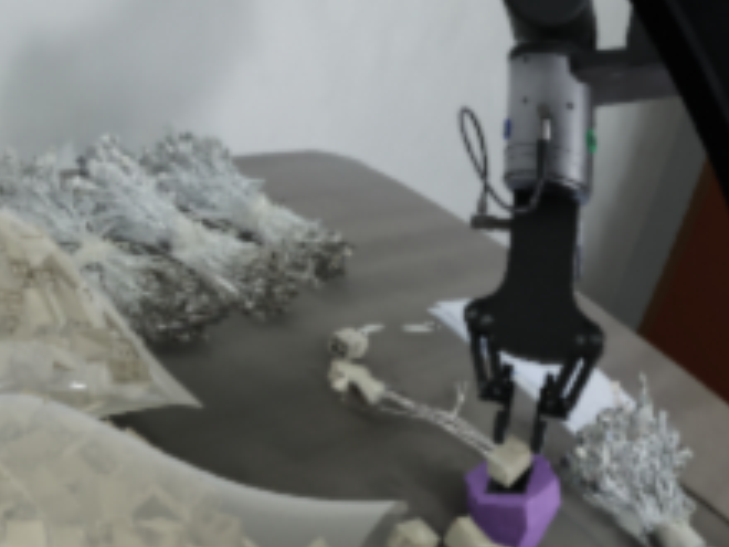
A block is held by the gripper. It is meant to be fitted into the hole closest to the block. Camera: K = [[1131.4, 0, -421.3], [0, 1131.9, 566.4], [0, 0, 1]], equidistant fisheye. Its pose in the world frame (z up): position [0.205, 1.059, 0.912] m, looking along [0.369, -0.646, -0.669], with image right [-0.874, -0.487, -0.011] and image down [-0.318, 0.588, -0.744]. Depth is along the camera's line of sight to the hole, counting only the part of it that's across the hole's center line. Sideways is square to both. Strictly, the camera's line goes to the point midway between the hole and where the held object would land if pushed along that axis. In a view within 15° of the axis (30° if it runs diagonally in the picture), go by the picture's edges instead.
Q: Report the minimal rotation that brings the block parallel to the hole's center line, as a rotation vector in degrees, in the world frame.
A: [12, 6, -8]
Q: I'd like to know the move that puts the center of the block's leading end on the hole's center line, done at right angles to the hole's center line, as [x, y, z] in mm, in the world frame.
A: [0.2, 0.5, -0.1]
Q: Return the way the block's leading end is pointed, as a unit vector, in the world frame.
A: [-0.48, -0.25, -0.84]
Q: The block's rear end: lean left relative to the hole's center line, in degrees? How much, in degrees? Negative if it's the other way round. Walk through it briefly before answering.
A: Leading end at x=509, y=468
10 mm back along its center line: x=509, y=456
If it were straight, that would be at x=506, y=454
The difference has a component of 1.9 px right
At about 1.56 px/mm, that's 1.9 / 1.56 = 1.2 mm
Its rear end leans asin(1.2 / 10) = 7° that way, so its leading end points left
Answer: -7
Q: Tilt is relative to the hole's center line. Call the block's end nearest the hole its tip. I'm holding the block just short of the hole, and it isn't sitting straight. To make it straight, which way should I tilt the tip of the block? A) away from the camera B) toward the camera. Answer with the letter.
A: B
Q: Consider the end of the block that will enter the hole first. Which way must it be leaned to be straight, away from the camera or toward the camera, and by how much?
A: Toward the camera, 14°
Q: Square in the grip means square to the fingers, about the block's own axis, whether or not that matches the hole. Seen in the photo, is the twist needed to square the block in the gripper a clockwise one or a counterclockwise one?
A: It's a counterclockwise twist.
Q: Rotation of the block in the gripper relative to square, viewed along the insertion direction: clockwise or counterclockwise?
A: Clockwise
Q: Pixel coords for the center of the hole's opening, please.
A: x=510, y=477
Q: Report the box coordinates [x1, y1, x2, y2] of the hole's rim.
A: [488, 463, 531, 492]
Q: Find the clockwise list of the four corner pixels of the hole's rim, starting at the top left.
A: x=498, y=463, x=531, y=464, x=522, y=492, x=488, y=491
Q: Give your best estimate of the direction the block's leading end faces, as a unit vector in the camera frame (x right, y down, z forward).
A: [0.55, 0.63, 0.55]
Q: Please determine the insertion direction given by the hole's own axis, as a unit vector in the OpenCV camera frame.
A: [0.52, 0.79, 0.33]
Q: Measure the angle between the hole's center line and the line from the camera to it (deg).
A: 57
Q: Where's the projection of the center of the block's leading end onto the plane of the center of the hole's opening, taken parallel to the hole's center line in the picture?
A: x=510, y=477
